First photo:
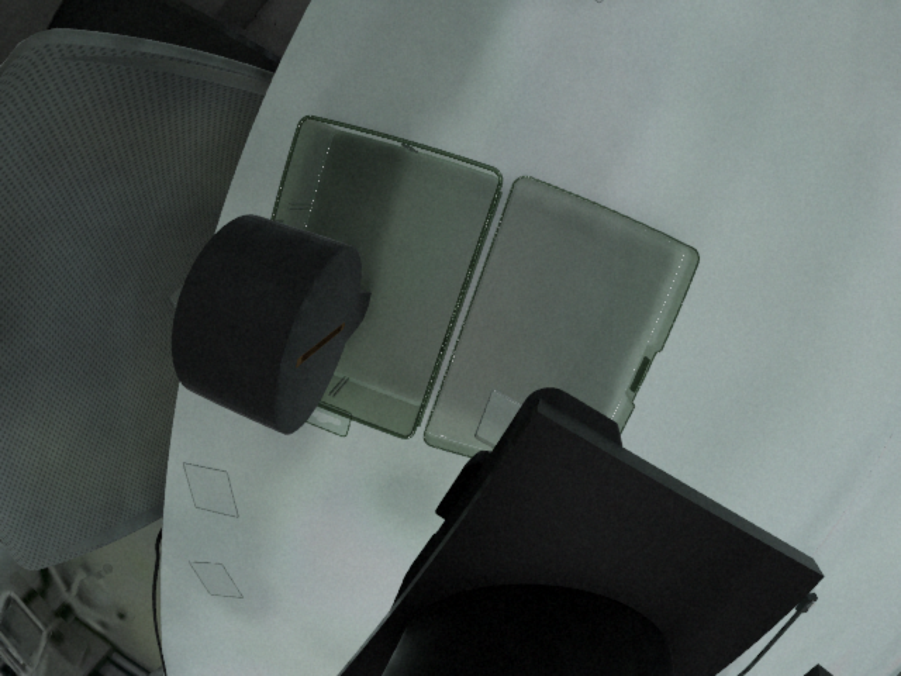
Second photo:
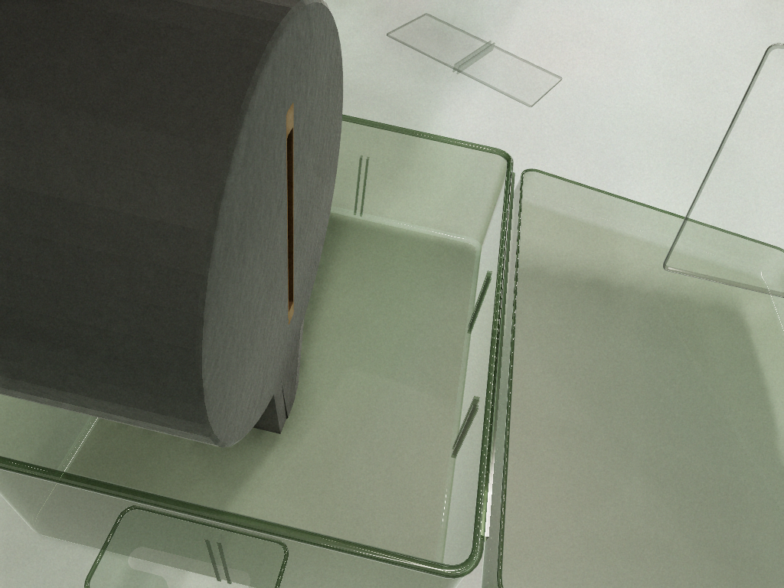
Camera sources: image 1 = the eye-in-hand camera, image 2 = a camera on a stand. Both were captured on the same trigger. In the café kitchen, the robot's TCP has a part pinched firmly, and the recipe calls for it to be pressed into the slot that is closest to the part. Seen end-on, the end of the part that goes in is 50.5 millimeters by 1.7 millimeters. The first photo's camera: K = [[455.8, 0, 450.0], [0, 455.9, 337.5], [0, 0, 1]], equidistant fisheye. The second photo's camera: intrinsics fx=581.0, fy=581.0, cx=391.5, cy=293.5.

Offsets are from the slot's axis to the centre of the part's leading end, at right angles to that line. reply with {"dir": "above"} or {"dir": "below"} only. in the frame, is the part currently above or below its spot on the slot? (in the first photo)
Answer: {"dir": "below"}
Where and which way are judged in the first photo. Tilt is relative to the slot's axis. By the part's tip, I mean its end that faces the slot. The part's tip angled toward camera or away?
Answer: away
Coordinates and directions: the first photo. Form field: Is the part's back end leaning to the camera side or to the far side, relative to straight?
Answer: The back end leans 3° to the camera side.
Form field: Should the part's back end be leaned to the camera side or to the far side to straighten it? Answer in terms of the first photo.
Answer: The back end should be leaned 3° to the far side.
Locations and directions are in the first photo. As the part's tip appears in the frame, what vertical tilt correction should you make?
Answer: Tip tilted down
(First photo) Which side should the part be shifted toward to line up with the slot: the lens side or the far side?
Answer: the far side
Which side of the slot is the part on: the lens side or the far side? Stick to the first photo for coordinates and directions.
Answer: the lens side
